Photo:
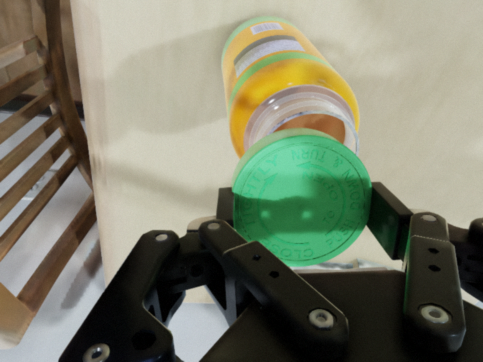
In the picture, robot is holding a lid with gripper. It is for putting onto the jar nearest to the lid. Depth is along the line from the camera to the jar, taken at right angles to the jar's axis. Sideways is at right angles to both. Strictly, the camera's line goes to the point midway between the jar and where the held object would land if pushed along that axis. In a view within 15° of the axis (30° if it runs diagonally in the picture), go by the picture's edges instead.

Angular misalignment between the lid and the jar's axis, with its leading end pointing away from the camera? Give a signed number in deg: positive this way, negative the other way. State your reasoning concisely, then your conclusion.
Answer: If it were straight, the lid would be seen about 43° from end-on
It's seen about 23° from end-on
Its tail end leans 43 - 23 = 20° closer to the camera, so its leading end points farther from the camera
So: 20
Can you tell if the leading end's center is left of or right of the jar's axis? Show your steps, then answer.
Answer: Leading end at (295, 192), jar at (308, 158)
Gap along the axis ≈ 25.4 mm
Pushed straight on, it lands at (286, 165)
Its miss has a component of 22.8 px left
Scale that way ≈ 1.7 px/mm
Offset = 22.8 / 1.7 = 13.4 mm
So: left
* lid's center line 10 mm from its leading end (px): (298, 199)
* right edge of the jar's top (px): (359, 139)
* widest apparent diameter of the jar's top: 106 px
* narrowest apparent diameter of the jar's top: 82 px
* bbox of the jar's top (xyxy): [256, 111, 359, 196]
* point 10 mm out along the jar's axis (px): (312, 168)
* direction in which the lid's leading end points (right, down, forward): [-0.02, -0.32, 0.95]
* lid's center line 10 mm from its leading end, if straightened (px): (299, 205)
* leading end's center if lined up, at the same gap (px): (319, 185)
